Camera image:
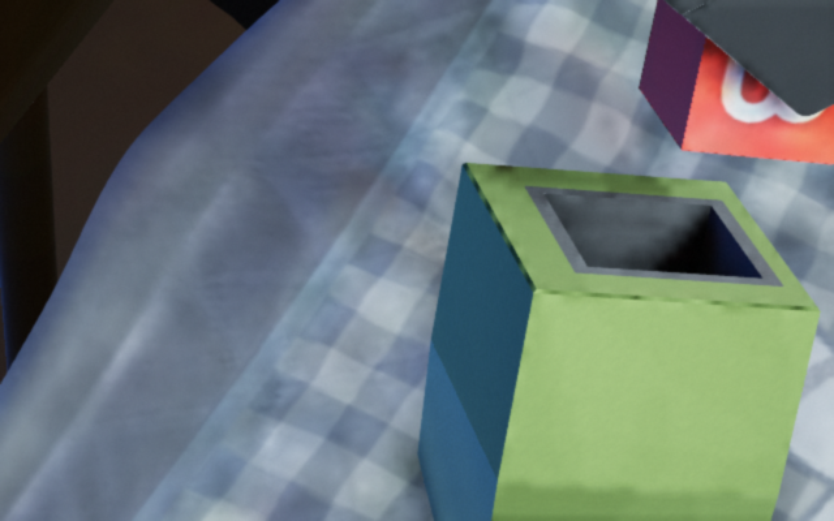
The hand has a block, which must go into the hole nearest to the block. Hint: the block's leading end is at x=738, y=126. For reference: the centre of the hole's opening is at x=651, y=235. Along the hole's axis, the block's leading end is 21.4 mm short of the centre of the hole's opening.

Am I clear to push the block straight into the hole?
Not yet. Move the block 1.12 cm left and 0.62 cm closer to the camera. Then guide it straight in.

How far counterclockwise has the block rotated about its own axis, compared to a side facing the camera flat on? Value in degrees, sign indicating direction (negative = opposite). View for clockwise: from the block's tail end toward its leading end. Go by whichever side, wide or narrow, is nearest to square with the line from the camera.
20.6
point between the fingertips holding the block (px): x=795, y=68
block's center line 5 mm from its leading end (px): x=744, y=100
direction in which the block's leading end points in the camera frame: [-0.17, 0.91, 0.38]
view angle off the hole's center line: 68.6 deg
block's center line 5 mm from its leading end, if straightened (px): x=743, y=100
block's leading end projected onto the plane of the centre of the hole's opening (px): x=714, y=235
